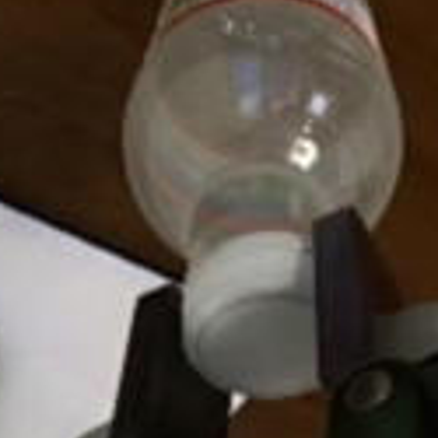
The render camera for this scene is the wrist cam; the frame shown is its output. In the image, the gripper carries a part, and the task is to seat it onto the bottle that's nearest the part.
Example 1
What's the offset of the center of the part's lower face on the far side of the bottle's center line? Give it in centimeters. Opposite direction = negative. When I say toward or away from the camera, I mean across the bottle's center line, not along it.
-0.03
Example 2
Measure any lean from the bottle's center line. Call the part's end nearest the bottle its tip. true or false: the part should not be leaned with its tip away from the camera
false
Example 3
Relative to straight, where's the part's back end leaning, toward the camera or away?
It's leaning away from the camera.
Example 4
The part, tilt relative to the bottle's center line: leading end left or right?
left
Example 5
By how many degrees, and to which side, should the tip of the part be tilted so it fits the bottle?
4° to the right
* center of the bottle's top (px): (257, 267)
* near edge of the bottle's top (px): (259, 207)
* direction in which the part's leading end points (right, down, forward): [-0.01, -0.71, 0.71]
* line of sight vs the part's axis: 46 deg
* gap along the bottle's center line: 0.80 cm
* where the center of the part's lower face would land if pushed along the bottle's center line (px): (269, 266)
